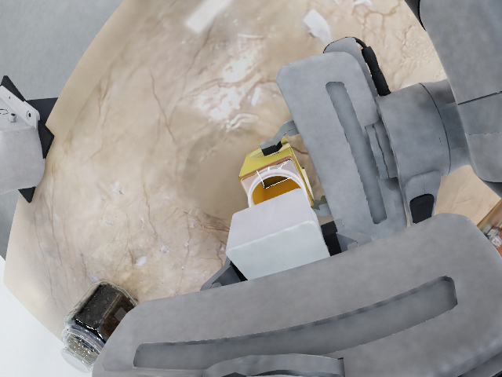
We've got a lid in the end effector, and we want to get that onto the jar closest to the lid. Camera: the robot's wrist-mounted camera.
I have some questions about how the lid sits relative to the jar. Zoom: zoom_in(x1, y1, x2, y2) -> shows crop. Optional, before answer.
zoom_in(200, 150, 360, 310)
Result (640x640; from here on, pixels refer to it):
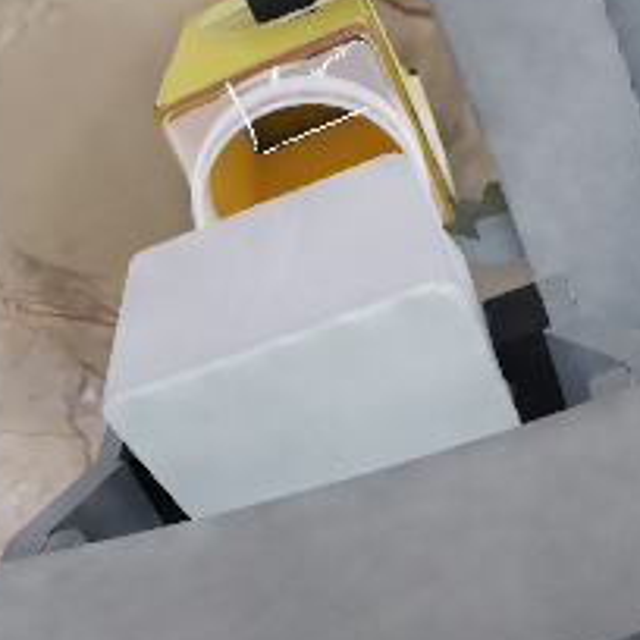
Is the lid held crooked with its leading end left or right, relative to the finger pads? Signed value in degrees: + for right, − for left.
-1
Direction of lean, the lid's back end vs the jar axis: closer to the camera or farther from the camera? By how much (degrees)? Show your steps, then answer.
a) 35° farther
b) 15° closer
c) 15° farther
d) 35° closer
If it were straight, the lid would be seen about 28° from end-on
It's seen about 43° from end-on
Its back end leans 43 - 28 = 15° farther from the camera, so its leading end points closer to the camera
=> c
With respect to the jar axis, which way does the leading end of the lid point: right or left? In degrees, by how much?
left, 2°
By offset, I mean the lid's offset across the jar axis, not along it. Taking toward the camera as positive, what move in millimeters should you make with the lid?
4.6 mm
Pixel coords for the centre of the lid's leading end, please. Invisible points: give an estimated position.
x=319, y=307
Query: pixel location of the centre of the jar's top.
x=311, y=209
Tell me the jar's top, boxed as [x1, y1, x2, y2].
[195, 97, 426, 312]
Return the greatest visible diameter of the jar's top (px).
232 px
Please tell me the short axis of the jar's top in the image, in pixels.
214 px
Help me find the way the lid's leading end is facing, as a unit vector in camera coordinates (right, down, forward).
[0.00, -0.56, 0.83]
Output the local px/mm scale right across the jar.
4.9
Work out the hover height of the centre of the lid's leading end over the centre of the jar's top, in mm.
34.3 mm
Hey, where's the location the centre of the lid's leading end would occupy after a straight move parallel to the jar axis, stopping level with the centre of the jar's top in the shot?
x=312, y=230
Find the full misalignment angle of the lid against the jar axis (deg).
15°
